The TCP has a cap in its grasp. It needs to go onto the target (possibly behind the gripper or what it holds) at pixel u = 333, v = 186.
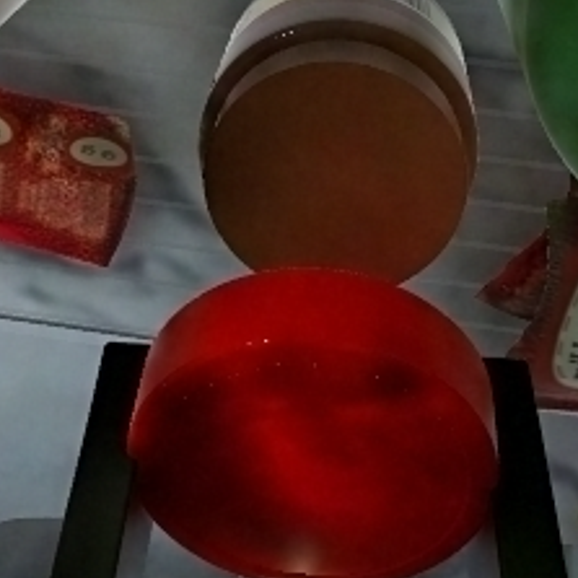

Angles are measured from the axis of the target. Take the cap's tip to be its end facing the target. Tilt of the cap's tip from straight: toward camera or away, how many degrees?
Toward, 8°
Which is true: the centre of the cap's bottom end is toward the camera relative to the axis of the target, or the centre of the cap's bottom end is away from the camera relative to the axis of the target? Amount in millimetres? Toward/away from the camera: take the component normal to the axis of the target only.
Away, 14 mm
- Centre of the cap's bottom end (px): (314, 402)
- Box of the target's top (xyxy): [204, 61, 468, 298]
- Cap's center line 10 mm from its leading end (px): (310, 463)
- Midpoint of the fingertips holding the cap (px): (312, 388)
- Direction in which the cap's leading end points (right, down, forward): [0.11, -0.57, 0.81]
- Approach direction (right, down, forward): [0.11, -0.46, 0.88]
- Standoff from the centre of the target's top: 34 mm
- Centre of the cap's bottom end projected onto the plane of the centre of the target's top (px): (326, 267)
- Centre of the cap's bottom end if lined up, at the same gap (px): (321, 309)
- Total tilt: 8°
